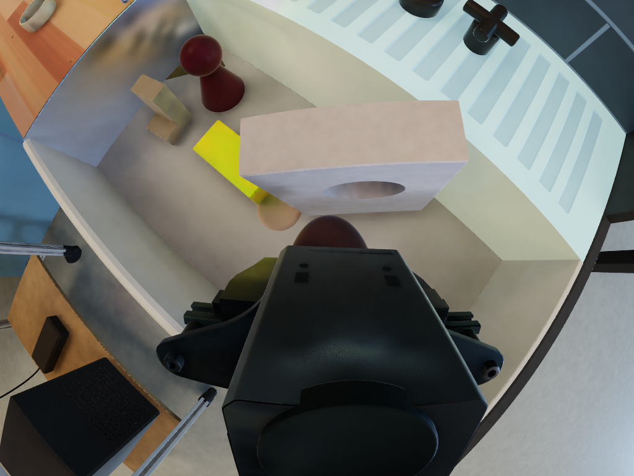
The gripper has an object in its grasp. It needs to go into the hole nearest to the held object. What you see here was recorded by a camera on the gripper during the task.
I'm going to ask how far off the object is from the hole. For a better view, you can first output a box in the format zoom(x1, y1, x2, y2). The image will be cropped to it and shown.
zoom(140, 50, 440, 350)
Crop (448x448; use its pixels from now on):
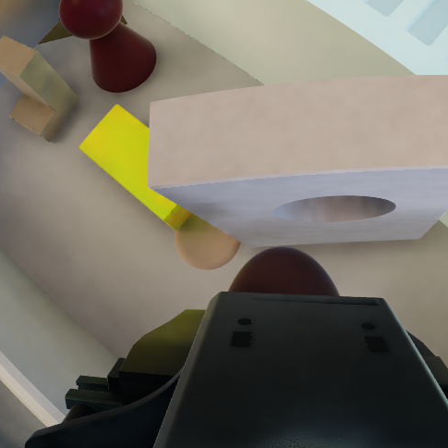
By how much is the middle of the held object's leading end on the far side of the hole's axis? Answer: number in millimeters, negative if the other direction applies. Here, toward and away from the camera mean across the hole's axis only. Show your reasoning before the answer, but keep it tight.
Leading end at [280, 249], hole at [334, 210]
Gap along the axis ≈ 13.2 mm
Pushed straight in, it lands at [278, 207]
Its miss has a component of 5.8 px closer to the camera
Scale that way ≈ 0.68 px/mm
Offset = 5.8 / 0.68 = 8.5 mm
Answer: -8.5
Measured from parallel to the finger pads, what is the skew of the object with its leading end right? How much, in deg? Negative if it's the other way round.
-4
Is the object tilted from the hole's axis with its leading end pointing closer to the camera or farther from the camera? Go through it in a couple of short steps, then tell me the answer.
If it were straight, the object would be seen about 83° from end-on
It's seen about 68° from end-on
Its rear end leans 83 - 68 = 15° closer to the camera, so its leading end points farther from the camera
Answer: farther
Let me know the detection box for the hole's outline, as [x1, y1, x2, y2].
[273, 195, 396, 222]
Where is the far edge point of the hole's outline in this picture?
[332, 222]
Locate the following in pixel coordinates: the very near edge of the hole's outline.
[338, 195]
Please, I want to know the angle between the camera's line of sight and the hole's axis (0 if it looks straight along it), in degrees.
78°
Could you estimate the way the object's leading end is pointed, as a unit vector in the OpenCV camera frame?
[-0.02, -0.95, 0.32]
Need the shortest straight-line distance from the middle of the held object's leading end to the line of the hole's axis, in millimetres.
19.5 mm
